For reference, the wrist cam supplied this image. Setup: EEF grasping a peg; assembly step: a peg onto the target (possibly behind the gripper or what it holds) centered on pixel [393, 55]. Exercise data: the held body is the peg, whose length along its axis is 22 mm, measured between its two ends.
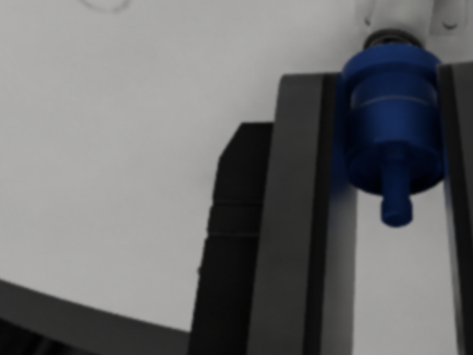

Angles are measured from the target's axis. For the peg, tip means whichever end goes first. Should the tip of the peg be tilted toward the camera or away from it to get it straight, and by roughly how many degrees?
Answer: Away from the camera, 4°
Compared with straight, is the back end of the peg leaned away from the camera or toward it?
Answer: Away from the camera
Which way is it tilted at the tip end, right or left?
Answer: left
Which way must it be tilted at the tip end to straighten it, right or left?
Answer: right
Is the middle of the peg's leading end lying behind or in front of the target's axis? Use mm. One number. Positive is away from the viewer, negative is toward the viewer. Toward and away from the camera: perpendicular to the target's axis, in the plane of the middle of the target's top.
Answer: +1.5
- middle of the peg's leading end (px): (393, 77)
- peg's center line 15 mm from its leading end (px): (395, 170)
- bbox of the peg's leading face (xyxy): [339, 40, 446, 110]
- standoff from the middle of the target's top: 2.6 mm
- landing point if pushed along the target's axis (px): (396, 64)
